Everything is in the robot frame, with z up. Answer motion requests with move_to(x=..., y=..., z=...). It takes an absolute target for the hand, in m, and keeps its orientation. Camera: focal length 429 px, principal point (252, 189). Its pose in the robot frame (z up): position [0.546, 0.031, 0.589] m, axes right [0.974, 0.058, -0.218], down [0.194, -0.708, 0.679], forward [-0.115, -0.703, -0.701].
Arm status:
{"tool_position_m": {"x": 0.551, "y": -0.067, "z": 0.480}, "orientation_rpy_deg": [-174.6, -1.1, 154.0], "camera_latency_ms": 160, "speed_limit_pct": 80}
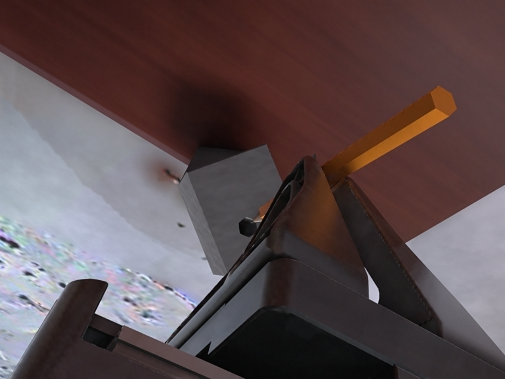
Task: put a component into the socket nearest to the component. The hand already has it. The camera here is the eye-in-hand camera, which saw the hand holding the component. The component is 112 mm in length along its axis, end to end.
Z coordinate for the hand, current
0.480 m

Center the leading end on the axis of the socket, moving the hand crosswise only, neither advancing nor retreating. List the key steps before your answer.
Now at {"x": 0.551, "y": -0.067, "z": 0.480}
Move by {"x": 0.002, "y": -0.001, "z": 0.000}
x: 0.551 + 0.002 = 0.553
y: -0.067 - 0.001 = -0.068
z: 0.480 + 0.000 = 0.480
Answer: move_to(x=0.553, y=-0.068, z=0.480)

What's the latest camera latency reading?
160 ms
